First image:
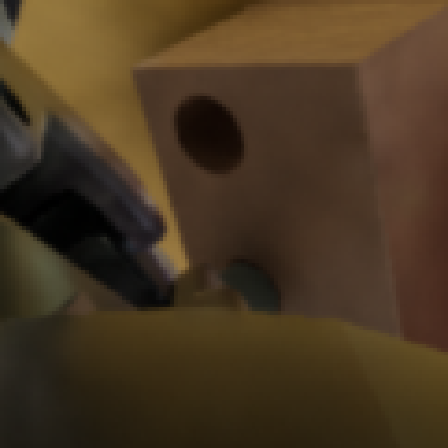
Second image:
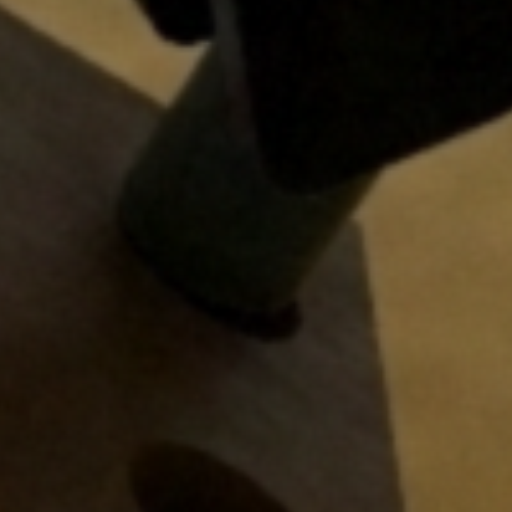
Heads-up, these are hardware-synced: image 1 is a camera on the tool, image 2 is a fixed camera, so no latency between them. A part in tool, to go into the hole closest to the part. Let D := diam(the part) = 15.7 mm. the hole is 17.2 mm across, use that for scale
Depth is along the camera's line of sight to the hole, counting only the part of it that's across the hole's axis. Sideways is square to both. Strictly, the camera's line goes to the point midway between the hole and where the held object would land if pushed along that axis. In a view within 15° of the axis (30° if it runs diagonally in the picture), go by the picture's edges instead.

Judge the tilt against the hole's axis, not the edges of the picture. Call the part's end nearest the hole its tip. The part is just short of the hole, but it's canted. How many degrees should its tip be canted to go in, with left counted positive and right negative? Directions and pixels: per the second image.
+4°
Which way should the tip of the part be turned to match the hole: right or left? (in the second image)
Left
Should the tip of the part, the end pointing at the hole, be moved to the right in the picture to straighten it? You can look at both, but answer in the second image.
No
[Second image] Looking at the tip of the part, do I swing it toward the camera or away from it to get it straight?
Toward
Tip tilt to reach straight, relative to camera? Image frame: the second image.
4° toward the camera.
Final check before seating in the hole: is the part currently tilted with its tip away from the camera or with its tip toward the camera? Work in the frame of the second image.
It is tilted with its tip 4° away from the camera.
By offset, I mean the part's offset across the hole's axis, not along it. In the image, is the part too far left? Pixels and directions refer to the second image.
Yes
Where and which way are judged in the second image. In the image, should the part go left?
No
